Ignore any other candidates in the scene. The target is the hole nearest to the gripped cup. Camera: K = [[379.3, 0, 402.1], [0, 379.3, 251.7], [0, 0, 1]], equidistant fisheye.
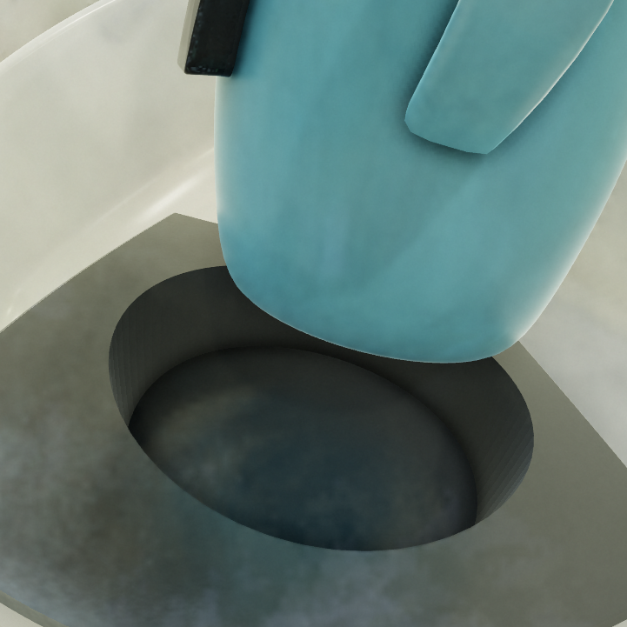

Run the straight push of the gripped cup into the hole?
Not yet. Tilt the gripped cup's rear end 3° right and 6° toward the camera, pivoting on its leading end. Move the gripped cup 4.7 mm left and 17.5 mm toward the camera. Then guide it straight in.
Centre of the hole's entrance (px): (332, 353)
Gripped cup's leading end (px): (372, 297)
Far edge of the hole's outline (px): (357, 282)
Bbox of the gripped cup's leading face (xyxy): [229, 254, 511, 367]
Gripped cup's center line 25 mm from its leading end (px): (400, 188)
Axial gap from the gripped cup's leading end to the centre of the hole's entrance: 6.5 mm
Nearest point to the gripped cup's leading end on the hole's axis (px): (340, 324)
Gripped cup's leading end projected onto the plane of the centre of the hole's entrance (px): (364, 321)
